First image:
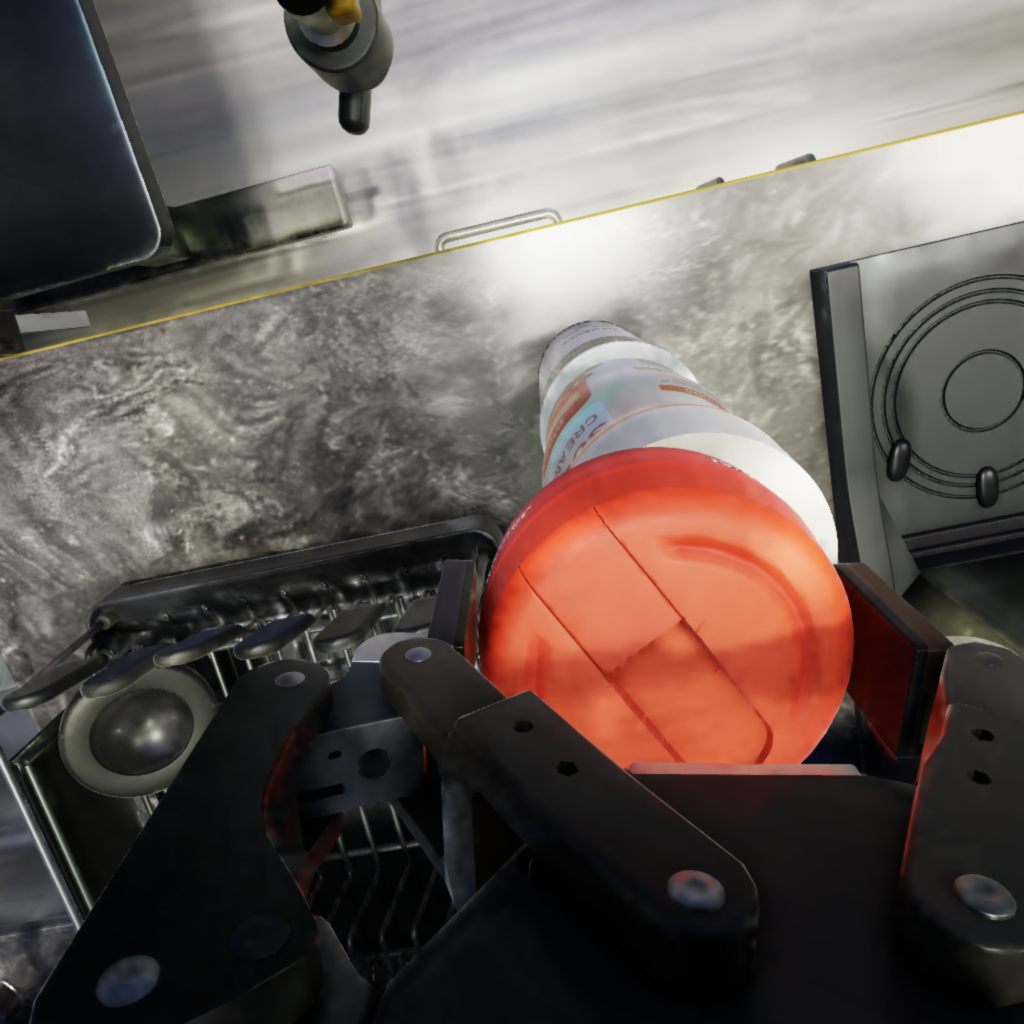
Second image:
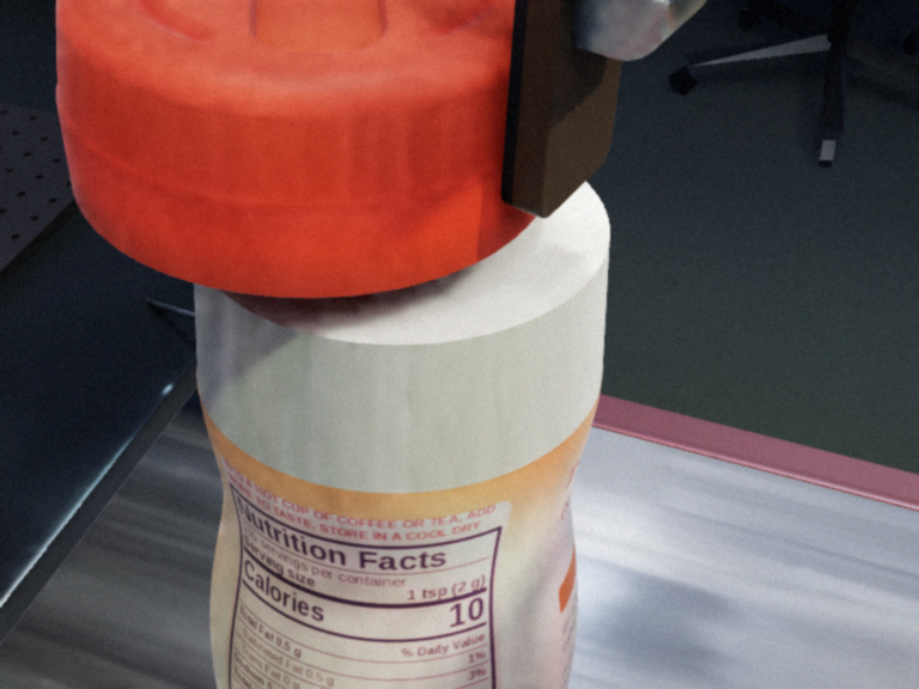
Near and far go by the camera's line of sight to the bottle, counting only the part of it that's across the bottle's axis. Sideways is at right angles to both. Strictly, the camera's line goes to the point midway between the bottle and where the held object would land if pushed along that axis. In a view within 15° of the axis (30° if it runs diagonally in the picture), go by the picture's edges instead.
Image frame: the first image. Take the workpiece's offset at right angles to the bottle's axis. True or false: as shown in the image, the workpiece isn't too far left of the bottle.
False
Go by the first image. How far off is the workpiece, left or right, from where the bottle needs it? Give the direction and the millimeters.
14.3 mm left
